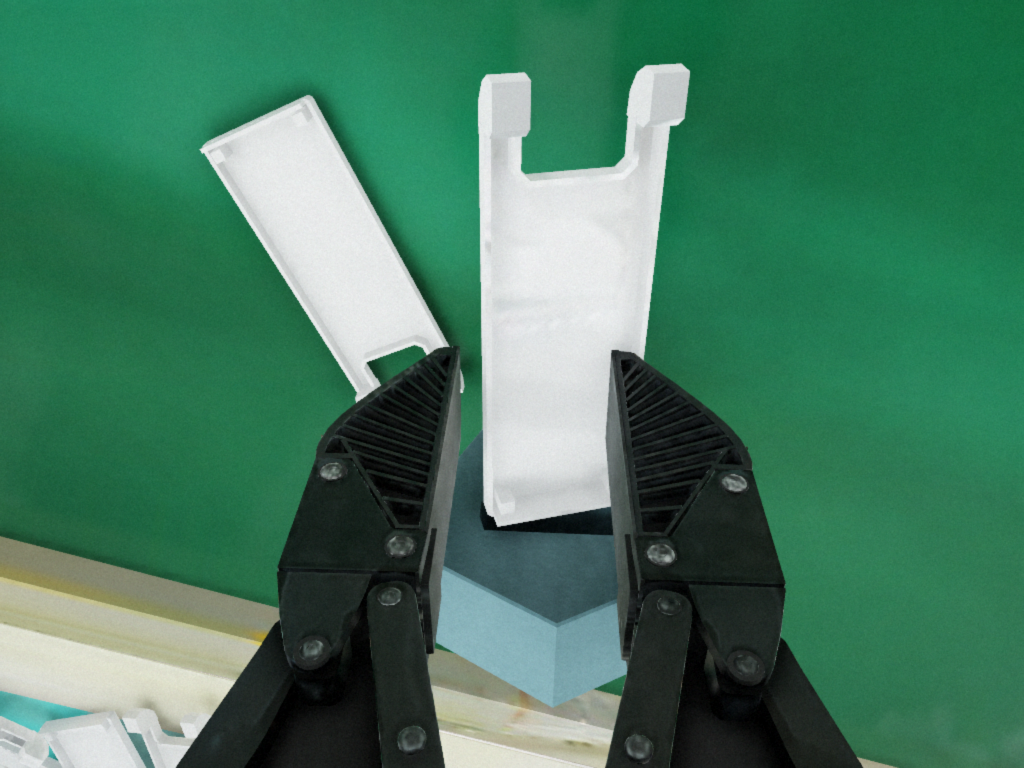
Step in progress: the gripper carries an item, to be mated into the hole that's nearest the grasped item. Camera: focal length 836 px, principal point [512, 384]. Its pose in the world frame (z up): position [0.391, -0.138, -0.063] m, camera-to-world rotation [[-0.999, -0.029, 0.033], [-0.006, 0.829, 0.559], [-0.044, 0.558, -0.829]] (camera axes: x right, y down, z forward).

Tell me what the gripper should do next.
Roll the item 18.0 degrees clockwise, as seen from its back end. Shift the item 1.7 mm to the near side. Then push it straight in.
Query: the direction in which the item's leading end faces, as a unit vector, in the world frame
[0.00, 1.00, 0.00]
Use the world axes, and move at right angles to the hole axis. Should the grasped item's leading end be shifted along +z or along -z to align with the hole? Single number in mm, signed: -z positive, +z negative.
-1.7
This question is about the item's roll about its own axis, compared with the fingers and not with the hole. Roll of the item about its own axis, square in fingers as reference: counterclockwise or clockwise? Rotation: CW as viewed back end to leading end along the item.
counterclockwise
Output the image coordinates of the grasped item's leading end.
[558, 502]
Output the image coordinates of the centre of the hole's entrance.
[558, 516]
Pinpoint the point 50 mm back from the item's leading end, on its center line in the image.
[567, 333]
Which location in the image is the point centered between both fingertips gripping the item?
[558, 388]
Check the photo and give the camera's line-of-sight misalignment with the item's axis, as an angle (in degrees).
48.3 degrees
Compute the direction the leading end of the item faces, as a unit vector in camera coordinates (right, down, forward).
[-0.01, 0.83, 0.55]
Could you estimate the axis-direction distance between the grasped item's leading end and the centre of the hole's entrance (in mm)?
3.3 mm
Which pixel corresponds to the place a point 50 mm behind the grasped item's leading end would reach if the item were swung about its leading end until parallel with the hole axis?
[566, 333]
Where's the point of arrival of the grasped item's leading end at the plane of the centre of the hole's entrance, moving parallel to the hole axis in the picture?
[558, 512]
